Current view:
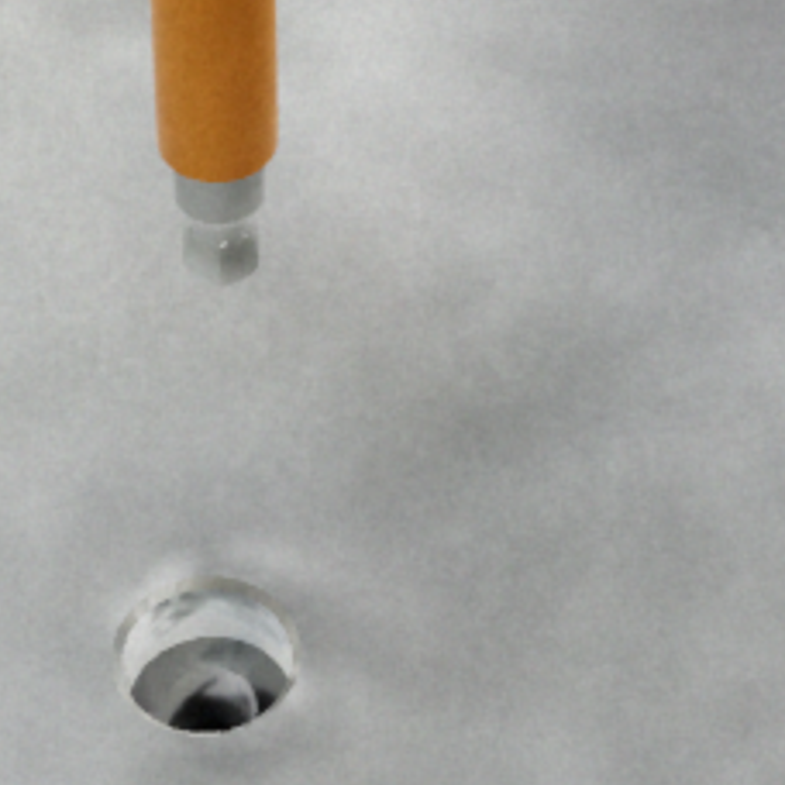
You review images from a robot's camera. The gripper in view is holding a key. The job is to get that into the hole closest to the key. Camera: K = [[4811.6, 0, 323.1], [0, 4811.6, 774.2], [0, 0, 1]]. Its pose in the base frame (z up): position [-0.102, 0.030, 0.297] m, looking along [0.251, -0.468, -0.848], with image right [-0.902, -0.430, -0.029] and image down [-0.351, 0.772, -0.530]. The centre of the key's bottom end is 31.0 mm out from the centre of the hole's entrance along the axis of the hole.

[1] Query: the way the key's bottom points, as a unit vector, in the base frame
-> [-0.01, 0.09, -1.00]
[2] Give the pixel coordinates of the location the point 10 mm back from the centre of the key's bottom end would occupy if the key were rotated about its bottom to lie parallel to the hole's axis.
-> (213, 166)
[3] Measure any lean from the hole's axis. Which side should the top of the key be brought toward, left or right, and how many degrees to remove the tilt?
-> Left, 1.9°
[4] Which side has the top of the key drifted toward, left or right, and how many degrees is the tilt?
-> Right, 1.9°
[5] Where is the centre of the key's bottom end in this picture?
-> (221, 265)
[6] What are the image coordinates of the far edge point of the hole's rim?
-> (200, 583)
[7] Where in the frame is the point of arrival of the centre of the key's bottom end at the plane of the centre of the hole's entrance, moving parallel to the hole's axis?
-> (242, 539)
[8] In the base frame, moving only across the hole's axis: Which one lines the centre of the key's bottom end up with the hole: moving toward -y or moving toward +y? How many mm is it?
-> 9.8 mm +y
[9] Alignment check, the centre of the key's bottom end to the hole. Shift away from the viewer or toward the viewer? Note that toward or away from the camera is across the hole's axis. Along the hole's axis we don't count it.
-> Toward
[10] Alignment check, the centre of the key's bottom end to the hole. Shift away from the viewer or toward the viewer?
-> Toward
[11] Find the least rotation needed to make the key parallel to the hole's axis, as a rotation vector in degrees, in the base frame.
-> [-5, -1, 0]
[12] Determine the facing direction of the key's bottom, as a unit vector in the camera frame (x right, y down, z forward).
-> [0.00, 0.60, 0.80]
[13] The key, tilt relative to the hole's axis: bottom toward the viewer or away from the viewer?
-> Toward
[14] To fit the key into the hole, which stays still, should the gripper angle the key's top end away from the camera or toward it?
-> Angle the top end 4.7 degrees toward the camera.
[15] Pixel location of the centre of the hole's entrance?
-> (206, 655)
